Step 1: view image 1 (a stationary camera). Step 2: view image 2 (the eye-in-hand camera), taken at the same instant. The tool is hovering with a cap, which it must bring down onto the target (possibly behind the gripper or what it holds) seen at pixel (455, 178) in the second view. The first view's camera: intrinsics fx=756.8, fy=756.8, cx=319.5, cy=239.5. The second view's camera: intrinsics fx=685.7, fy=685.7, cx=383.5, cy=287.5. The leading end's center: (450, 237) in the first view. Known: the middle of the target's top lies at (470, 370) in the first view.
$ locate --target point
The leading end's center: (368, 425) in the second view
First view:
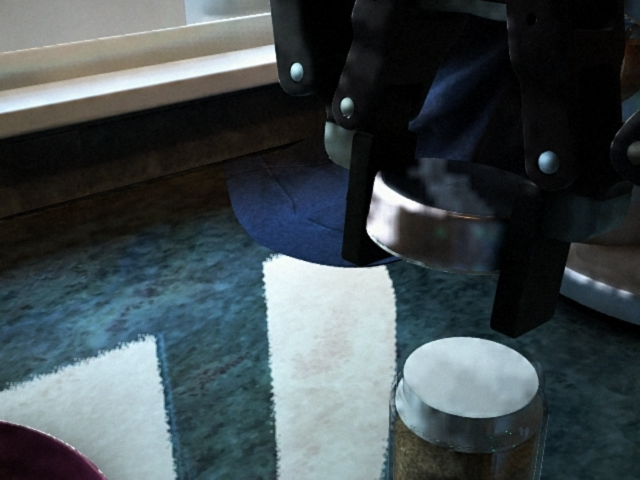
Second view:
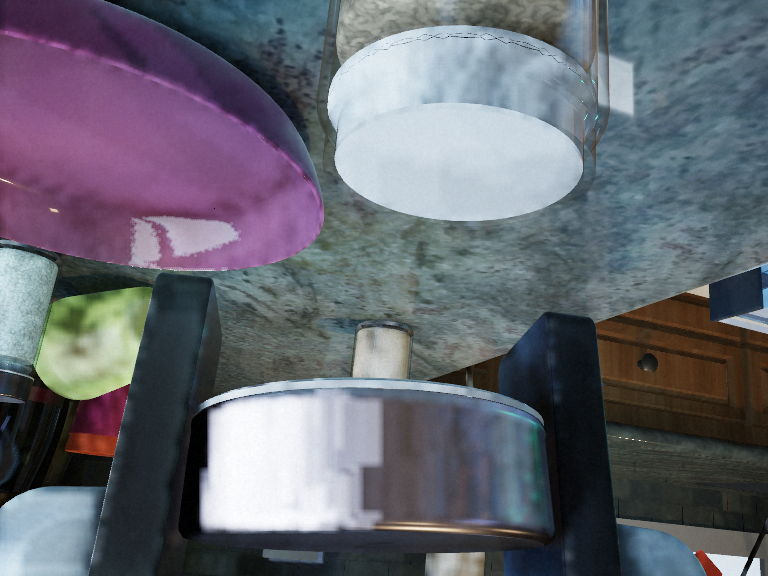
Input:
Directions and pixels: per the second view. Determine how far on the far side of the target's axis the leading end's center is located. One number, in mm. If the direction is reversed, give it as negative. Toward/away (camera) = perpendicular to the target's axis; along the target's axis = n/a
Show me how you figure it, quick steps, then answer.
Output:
The second view: leading end at (368, 425), target at (455, 178)
The first view: leading end at (450, 237), target at (470, 370)
Let g be the gap along the axis, d the offset away from the second view's camera, and s the offset to the right in the second view
s ≈ -9.0 mm
In the second view it looks 32.1 mm out along the axis: 0.89 g + 0.46 d + 0.02 s = 32.1
In the first view it looks 34.0 mm out along the axis: 0.81 g - 0.54 d - 0.22 s = 34.0
Solving: g = 37.7 mm, d = -2.8 mm
Answer: -2.8
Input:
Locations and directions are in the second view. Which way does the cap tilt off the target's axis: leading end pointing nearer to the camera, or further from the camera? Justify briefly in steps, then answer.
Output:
If it were straight, the cap would be seen about 84° from end-on
It's seen about 78° from end-on
Its tail end leans 84 - 78 = 6° nearer to the camera, so its leading end points further from the camera
Answer: further
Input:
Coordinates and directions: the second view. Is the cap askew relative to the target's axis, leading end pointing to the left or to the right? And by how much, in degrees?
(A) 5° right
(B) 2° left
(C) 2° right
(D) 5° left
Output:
D
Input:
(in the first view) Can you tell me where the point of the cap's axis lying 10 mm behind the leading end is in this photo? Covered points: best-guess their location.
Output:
(457, 201)
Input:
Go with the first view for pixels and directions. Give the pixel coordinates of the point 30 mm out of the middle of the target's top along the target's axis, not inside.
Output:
(476, 275)
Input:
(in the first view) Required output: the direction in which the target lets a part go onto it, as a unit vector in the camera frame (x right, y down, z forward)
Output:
[0.03, 0.90, 0.44]
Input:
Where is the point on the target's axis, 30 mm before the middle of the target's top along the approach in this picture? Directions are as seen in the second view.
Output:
(441, 376)
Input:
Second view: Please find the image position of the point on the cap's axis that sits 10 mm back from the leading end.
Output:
(366, 505)
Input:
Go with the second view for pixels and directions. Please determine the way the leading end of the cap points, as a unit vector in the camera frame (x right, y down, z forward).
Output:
[0.01, -0.92, 0.40]
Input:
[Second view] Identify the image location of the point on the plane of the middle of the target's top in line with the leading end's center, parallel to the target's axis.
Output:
(395, 165)
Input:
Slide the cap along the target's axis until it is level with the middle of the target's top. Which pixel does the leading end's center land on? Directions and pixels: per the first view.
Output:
(444, 356)
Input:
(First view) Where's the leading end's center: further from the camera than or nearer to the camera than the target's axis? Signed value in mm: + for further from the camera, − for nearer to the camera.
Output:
6.0
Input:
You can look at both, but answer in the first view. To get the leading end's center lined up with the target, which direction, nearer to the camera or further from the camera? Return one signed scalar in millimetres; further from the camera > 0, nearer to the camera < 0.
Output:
-6.0
